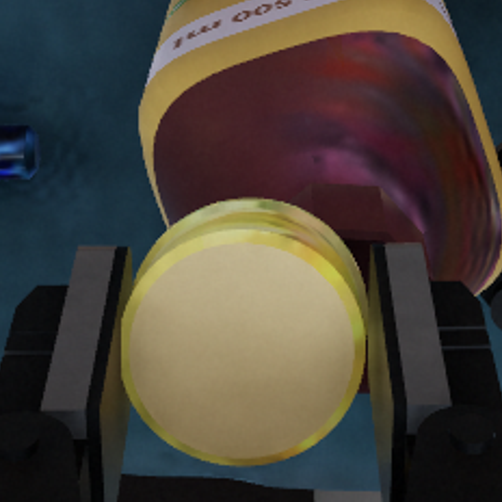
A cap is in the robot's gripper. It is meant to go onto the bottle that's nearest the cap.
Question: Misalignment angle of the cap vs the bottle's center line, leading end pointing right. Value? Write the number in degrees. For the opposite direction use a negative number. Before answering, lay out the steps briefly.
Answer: Leading end at (249, 312)
20 mm back along its center line: (246, 346)
If it were straight, that would be at (246, 378)
The difference has a component of 0.8 px right
At about 7.83 px/mm, that's 0.8 / 7.83 = 0.1 mm
Its rear end leans asin(0.1 / 20) = 0° that way
Final answer: 0
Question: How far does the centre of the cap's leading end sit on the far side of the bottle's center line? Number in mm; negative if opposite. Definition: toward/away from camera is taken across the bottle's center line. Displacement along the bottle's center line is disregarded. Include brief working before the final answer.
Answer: Leading end at (249, 312), bottle at (344, 312)
Gap along the axis ≈ 9.2 mm
Pushed straight on, it lands at (250, 286)
Its miss has a component of 30.1 px to the near side
Scale that way ≈ 6.33 px/mm
Offset = 30.1 / 6.33 = 4.8 mm
Final answer: -4.8
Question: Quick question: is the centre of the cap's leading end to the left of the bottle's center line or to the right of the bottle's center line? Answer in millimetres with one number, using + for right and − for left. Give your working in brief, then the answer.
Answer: Leading end at (249, 312), bottle at (344, 312)
Gap along the axis ≈ 9.2 mm
Pushed straight on, it lands at (250, 286)
Its miss has a component of 93.4 px left
Scale that way ≈ 6.82 px/mm
Offset = 93.4 / 6.82 = 13.7 mm
Final answer: -13.7
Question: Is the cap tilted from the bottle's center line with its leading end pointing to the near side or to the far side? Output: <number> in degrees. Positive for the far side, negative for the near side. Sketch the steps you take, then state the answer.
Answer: If it were straight, the cap would be seen about 24° from end-on
It's seen about 12° from end-on
Its rear end leans 24 - 12 = 12° to the near side, so its leading end points to the far side
Final answer: 12
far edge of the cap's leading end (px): (253, 430)
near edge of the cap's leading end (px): (245, 195)
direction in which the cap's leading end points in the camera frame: [-0.05, -0.02, 1.00]
